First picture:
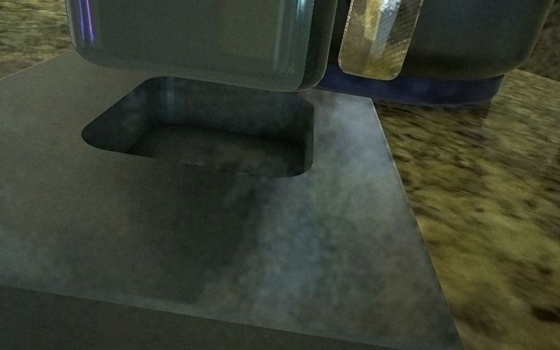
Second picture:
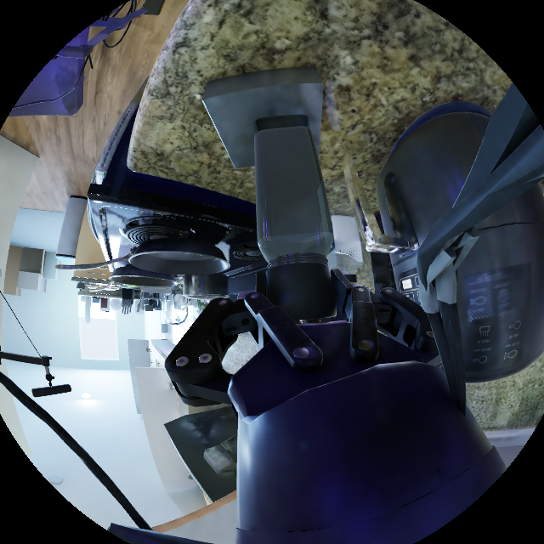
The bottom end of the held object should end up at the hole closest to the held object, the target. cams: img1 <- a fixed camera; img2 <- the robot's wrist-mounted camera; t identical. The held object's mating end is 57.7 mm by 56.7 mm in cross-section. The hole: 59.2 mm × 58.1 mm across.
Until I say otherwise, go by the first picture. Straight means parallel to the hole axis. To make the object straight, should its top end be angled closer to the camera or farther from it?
It should be angled closer to the camera.
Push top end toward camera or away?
toward
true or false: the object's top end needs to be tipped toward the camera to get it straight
true
